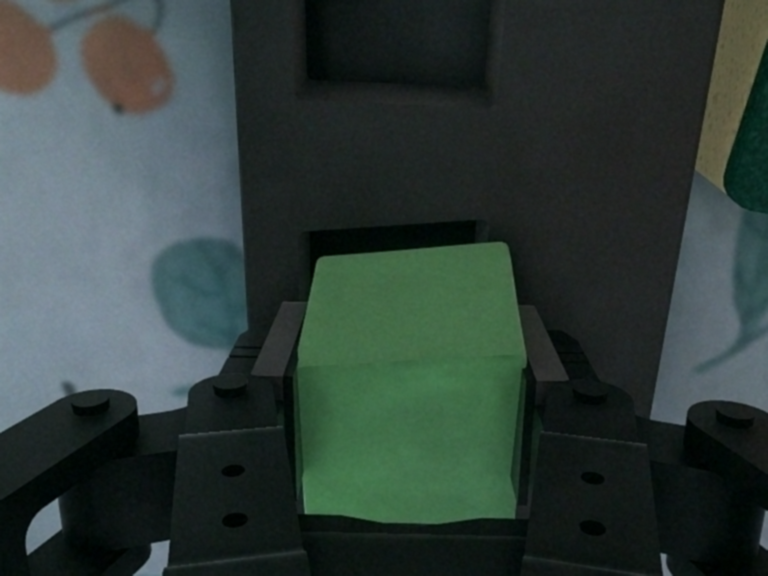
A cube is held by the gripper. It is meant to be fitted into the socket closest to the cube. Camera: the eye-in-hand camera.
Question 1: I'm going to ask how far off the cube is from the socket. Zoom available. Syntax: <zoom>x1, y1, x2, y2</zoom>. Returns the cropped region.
<zoom>190, 100, 600, 510</zoom>
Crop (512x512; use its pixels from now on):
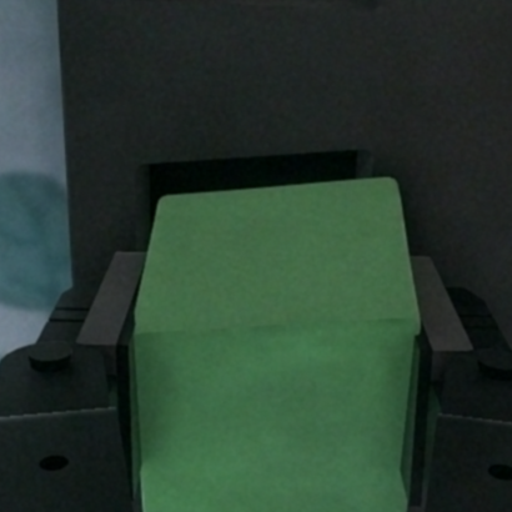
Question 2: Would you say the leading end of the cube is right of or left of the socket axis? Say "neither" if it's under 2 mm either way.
right
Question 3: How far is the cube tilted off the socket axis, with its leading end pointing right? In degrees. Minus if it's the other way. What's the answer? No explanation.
1
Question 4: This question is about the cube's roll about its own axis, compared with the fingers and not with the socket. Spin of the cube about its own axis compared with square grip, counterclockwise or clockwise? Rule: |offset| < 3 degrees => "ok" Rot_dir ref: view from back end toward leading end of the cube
ok
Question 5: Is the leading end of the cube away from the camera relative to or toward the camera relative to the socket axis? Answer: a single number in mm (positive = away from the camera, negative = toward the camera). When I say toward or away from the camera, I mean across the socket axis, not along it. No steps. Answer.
2
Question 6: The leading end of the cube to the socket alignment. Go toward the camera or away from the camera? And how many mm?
2 mm toward
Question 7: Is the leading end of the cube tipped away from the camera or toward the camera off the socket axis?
toward
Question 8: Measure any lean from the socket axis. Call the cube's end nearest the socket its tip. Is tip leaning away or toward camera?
toward
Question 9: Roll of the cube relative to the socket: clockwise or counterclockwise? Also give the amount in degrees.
1 degree counterclockwise
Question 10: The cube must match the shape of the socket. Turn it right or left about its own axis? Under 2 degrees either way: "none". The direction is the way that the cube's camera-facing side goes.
none
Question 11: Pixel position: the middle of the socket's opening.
(251, 256)
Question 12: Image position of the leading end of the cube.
(276, 276)
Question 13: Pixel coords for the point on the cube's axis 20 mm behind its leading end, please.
(277, 348)
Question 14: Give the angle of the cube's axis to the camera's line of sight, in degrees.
32
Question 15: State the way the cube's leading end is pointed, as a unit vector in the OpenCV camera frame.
[0.02, -0.49, 0.87]
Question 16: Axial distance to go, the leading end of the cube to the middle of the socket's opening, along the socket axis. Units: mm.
3 mm
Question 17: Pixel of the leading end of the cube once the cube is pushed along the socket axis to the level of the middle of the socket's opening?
(275, 268)
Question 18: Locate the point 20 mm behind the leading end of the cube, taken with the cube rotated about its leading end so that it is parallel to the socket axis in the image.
(278, 336)
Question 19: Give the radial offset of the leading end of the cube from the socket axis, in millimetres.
5
